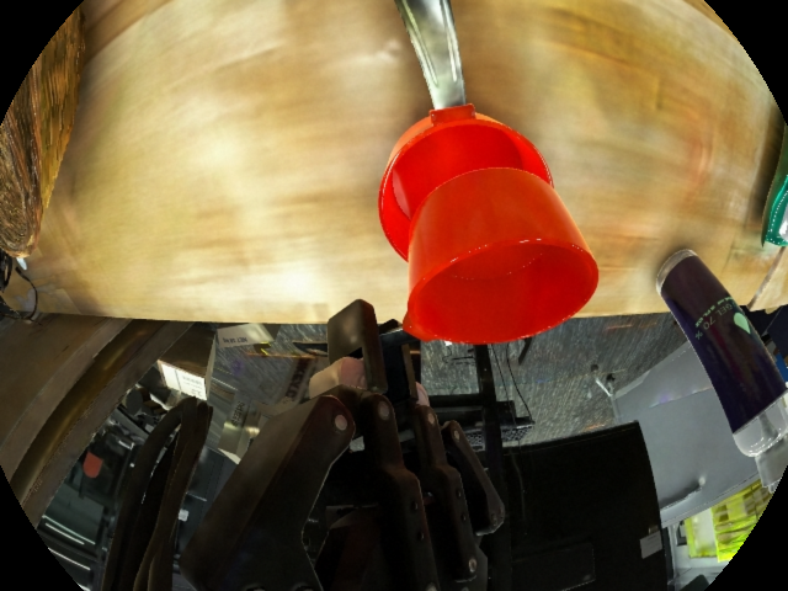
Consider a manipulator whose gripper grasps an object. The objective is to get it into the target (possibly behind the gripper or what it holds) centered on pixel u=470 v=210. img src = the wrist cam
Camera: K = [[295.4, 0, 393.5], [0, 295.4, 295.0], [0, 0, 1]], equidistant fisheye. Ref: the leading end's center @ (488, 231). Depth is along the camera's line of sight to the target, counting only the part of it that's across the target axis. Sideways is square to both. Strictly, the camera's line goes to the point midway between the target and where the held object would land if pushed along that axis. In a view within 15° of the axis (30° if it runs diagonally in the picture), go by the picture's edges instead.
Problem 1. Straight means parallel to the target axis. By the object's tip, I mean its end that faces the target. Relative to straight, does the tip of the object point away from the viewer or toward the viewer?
toward
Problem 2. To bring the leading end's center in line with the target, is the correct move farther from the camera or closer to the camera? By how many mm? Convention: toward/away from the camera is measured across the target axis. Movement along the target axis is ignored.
closer, 5 mm
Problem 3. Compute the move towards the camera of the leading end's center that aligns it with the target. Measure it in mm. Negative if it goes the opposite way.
5
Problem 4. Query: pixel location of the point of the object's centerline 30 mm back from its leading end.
(505, 300)
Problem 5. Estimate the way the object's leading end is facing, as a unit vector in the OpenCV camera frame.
[0.00, -0.85, 0.53]
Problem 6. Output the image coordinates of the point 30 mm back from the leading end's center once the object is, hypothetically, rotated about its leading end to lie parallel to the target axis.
(508, 283)
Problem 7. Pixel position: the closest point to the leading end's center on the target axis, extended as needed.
(474, 223)
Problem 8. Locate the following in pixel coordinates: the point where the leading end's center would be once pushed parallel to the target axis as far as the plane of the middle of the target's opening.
(482, 217)
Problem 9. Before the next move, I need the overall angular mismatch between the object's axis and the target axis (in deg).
15°
